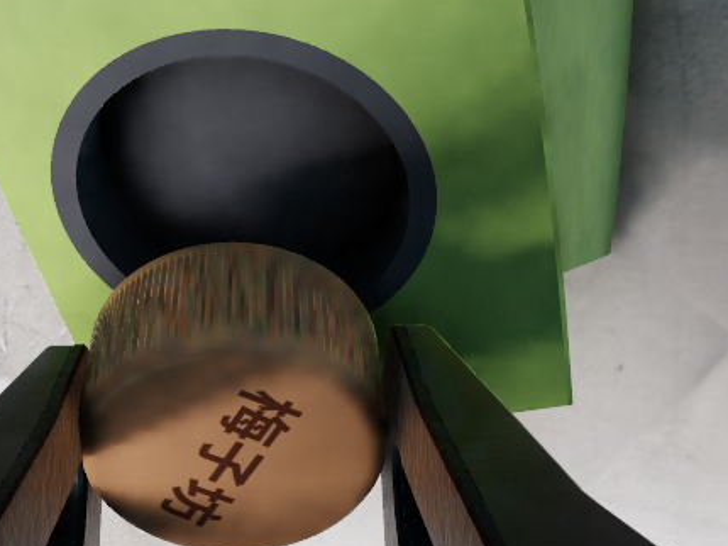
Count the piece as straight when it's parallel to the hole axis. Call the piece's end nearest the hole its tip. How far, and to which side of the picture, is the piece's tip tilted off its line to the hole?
6.0° to the left
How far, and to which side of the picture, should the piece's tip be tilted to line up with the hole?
6.0° to the right
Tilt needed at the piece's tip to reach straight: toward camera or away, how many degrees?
Toward, 7.6°
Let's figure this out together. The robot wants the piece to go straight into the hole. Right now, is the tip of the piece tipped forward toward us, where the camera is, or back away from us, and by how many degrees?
Back away from us, 7.6 degrees.
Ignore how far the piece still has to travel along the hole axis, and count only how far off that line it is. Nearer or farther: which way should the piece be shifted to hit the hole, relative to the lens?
Nearer
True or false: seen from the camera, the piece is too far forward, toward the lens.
False
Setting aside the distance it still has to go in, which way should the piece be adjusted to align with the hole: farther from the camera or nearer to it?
Nearer
